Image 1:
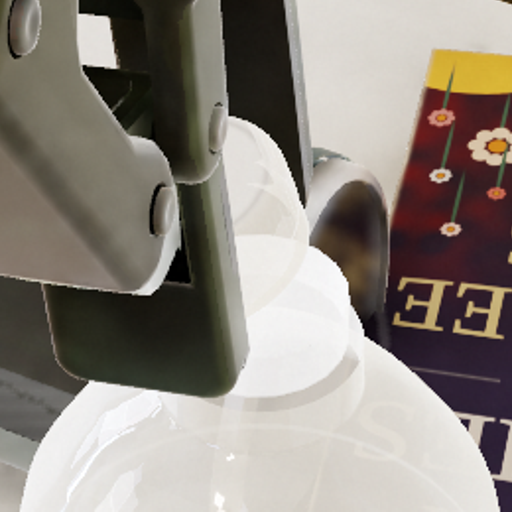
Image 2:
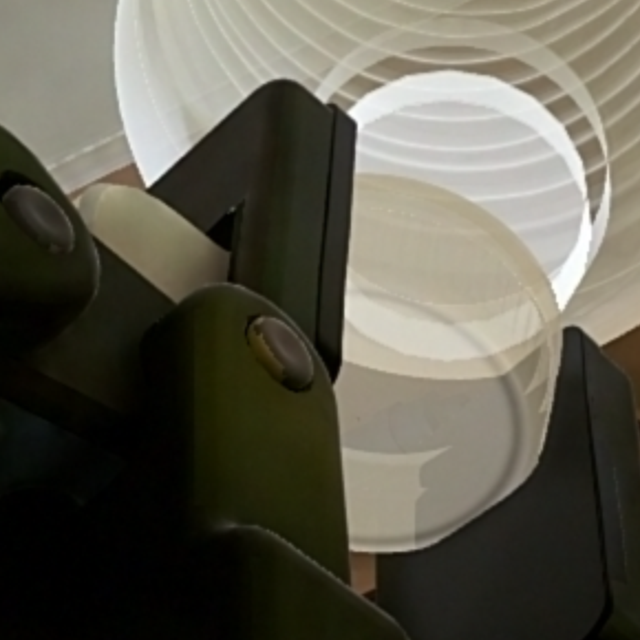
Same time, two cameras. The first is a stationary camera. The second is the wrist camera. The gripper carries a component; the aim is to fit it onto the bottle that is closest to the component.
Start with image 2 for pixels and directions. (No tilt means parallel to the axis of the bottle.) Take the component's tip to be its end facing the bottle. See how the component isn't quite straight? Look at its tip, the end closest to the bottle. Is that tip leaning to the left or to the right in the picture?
Right
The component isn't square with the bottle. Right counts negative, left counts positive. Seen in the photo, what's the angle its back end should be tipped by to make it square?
-5°
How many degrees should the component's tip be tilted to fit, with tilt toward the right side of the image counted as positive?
-5°
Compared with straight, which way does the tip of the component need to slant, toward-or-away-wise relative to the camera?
Away from the camera
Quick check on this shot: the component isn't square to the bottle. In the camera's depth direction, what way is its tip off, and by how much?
Toward the camera, 12°
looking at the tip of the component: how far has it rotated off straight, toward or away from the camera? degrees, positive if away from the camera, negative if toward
-12°
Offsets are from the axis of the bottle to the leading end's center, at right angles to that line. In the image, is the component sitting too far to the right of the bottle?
No
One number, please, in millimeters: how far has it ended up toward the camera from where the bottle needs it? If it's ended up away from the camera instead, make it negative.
-6 mm
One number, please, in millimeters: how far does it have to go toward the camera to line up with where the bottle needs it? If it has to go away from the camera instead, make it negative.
+6 mm
